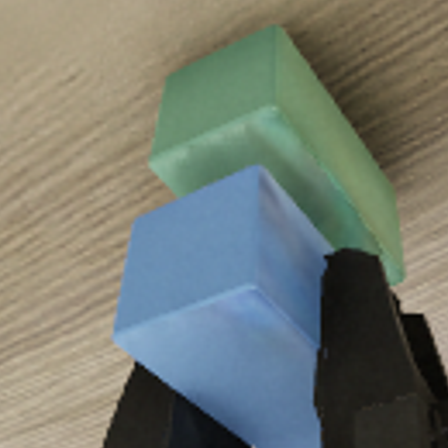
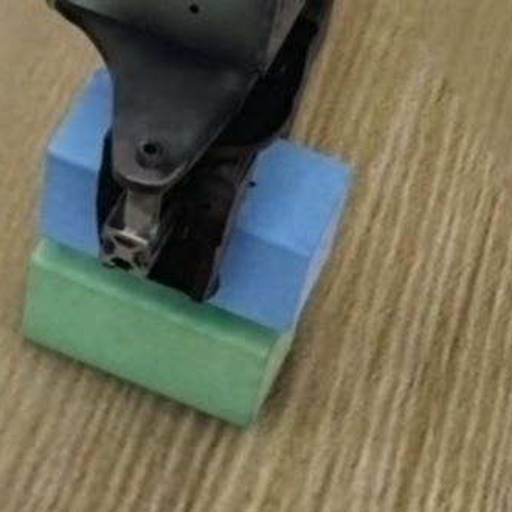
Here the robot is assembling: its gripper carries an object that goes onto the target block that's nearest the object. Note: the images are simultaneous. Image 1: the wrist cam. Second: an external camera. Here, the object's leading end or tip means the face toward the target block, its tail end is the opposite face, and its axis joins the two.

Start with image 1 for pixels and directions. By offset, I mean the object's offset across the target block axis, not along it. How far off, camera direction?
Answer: 4.0 mm too far from the camera.
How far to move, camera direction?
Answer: 4.0 mm toward the camera.
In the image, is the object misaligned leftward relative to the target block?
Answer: Yes
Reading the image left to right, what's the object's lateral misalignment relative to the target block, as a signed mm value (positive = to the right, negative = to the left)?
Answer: -0.8 mm
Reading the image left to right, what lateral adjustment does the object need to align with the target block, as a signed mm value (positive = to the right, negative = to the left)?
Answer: +0.8 mm
